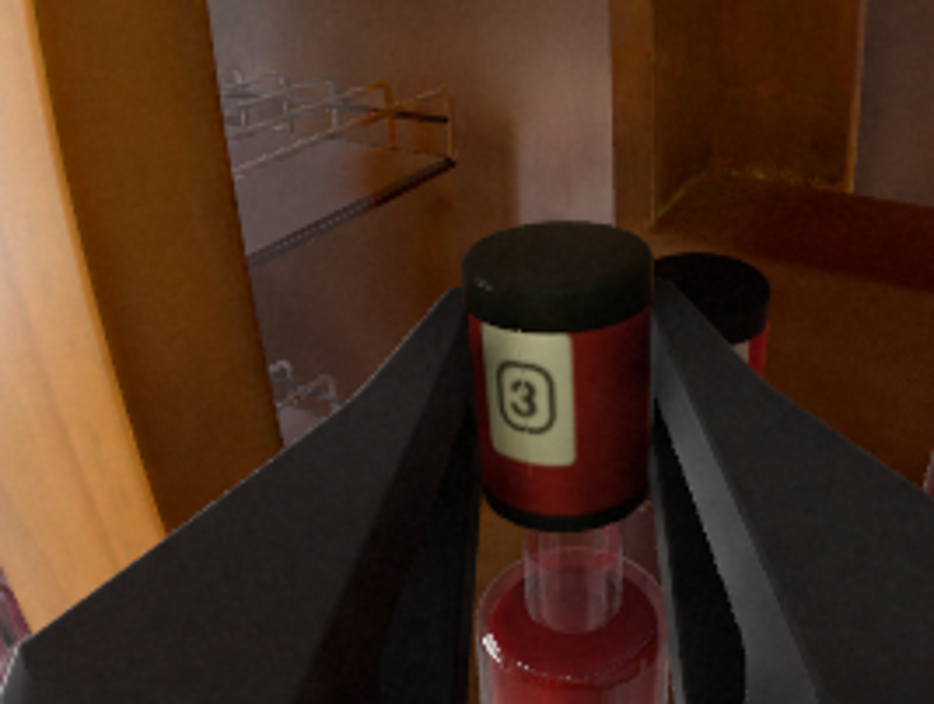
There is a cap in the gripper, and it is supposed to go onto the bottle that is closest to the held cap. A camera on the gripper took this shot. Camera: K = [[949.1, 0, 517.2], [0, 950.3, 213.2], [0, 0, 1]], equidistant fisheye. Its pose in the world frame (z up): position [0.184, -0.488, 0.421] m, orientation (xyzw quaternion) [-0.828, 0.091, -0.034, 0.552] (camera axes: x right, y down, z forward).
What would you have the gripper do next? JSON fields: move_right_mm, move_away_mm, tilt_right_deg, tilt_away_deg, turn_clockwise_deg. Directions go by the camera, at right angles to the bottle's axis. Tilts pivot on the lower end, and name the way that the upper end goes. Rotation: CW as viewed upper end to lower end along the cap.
{"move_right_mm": 0.6, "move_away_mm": -1.7, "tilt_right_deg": 1, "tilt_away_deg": -5, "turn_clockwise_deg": 0}

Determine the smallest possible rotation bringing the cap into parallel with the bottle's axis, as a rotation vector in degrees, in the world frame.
[5, 0, 0]

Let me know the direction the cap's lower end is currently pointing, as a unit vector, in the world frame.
[0.00, -0.08, -1.00]

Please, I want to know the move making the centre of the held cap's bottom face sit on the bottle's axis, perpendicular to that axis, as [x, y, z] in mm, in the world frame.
[0.2, -1.8, 0.0]

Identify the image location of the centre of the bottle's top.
(572, 540)

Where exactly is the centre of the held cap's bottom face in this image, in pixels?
(566, 481)

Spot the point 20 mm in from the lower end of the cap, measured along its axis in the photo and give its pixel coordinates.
(560, 342)

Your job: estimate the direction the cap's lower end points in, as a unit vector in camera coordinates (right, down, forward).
[0.06, 0.95, 0.31]

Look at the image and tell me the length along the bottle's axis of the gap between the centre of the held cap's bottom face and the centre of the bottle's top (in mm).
8.7 mm

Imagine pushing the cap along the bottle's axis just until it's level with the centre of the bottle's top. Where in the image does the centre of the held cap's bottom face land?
(567, 531)
